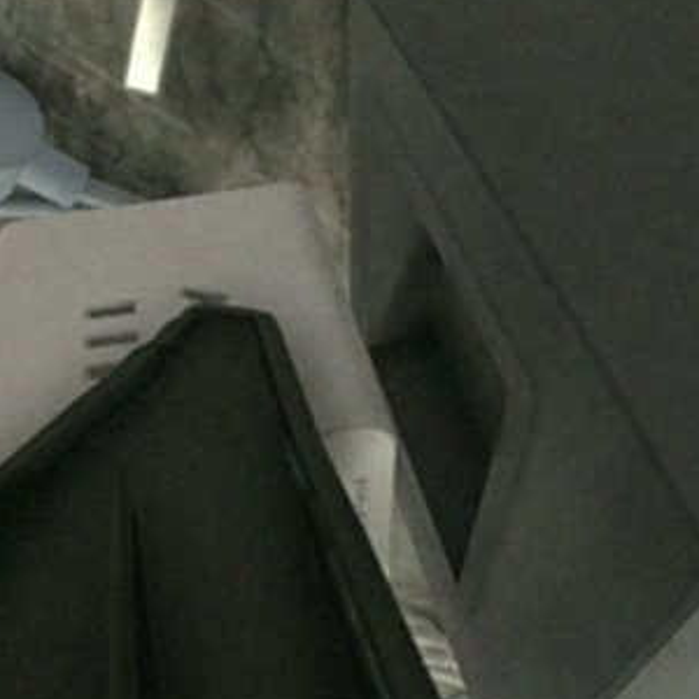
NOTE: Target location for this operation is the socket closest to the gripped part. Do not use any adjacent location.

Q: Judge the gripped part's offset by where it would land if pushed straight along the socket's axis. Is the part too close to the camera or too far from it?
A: Too far
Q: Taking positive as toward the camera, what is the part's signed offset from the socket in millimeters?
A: -6.4 mm
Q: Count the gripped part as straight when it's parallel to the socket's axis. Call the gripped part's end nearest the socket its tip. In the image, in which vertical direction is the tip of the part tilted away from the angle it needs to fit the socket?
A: Down
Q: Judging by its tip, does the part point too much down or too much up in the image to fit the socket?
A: down
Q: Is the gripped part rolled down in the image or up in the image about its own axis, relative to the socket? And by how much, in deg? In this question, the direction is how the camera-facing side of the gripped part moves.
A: Up, 5 deg
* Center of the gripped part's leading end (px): (351, 402)
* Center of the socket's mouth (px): (418, 364)
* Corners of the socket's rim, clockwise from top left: (372, 122), (509, 391), (457, 586), (366, 348)
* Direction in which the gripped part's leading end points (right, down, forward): [0.98, -0.14, 0.12]
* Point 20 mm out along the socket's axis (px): (305, 389)
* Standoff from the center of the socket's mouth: 11.8 mm
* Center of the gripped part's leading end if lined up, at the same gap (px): (352, 379)
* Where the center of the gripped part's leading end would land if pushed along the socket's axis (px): (414, 387)
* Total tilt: 2 deg
